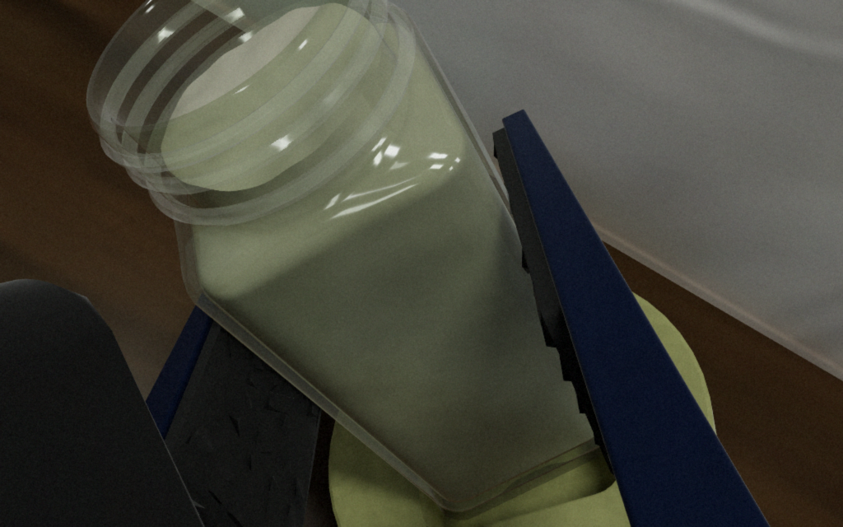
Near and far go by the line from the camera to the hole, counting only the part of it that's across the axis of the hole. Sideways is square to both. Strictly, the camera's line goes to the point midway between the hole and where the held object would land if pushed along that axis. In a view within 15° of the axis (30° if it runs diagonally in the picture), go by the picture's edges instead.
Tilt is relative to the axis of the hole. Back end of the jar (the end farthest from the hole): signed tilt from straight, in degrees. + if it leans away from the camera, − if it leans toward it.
-1.6°
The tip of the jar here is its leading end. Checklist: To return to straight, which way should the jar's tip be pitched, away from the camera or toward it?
The tip should be pitched 1.6° toward the camera.
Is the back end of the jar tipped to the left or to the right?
left
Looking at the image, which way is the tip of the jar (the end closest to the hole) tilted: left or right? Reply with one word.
right
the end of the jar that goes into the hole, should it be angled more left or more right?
left
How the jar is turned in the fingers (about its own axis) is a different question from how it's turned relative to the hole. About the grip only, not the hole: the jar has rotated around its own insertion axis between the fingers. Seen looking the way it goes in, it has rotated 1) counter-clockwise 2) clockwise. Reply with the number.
1
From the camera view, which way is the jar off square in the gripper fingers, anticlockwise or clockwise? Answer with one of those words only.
anticlockwise
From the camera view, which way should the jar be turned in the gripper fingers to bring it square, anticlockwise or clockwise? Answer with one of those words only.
clockwise
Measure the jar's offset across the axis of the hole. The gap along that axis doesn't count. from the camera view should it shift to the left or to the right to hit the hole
to the left
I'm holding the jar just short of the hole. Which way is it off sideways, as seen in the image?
Right.
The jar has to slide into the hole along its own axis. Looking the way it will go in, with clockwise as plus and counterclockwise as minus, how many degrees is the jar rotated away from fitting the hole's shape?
-8.3°
